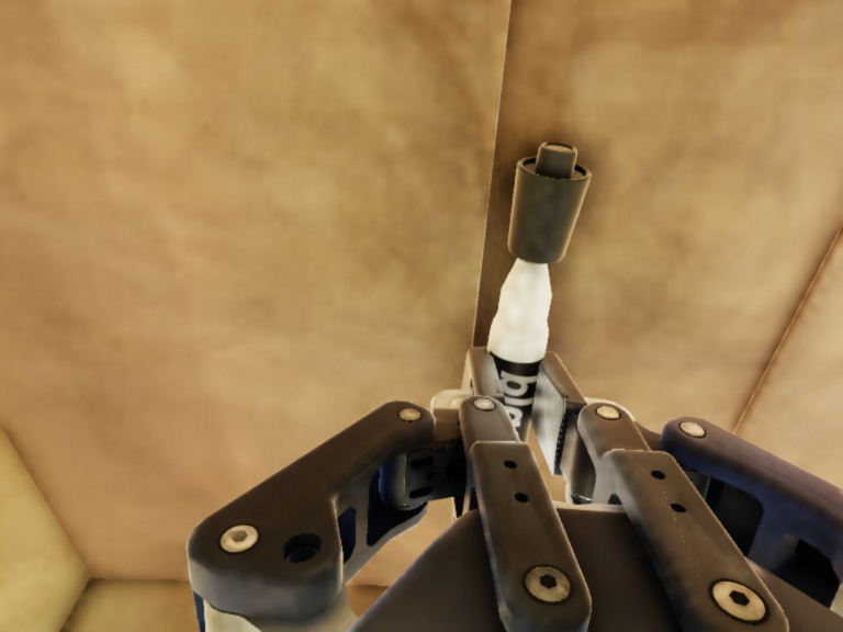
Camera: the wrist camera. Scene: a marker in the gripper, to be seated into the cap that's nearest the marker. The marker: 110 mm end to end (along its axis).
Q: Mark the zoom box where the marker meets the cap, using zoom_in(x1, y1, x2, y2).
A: zoom_in(430, 220, 640, 430)
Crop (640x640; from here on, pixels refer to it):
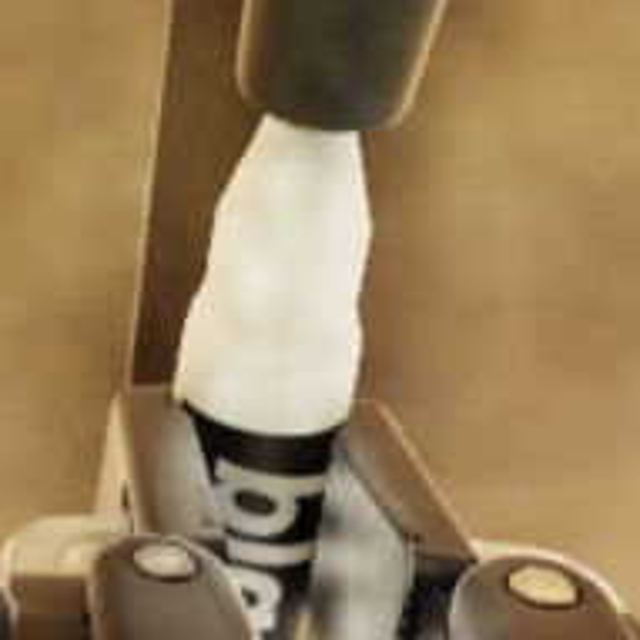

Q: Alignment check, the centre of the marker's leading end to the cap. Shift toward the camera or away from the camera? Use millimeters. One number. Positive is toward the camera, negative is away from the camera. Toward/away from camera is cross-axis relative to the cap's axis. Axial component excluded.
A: 2.3

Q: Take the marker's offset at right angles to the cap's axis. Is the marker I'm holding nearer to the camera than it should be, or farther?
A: It's farther than it should be.

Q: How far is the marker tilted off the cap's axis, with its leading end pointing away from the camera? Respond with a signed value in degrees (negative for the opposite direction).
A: 8

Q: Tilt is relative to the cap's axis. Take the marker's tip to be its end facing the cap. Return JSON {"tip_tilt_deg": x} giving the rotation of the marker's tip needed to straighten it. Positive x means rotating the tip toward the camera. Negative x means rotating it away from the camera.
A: {"tip_tilt_deg": 8}

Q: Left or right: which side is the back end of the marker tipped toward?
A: Right

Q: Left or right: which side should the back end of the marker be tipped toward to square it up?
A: Left
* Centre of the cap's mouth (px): (321, 89)
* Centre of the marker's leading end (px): (311, 119)
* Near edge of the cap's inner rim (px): (313, 126)
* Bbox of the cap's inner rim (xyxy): [239, 53, 405, 129]
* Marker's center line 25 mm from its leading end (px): (267, 358)
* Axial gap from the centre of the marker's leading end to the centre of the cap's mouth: 4.2 mm
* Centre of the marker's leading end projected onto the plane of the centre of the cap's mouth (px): (320, 78)
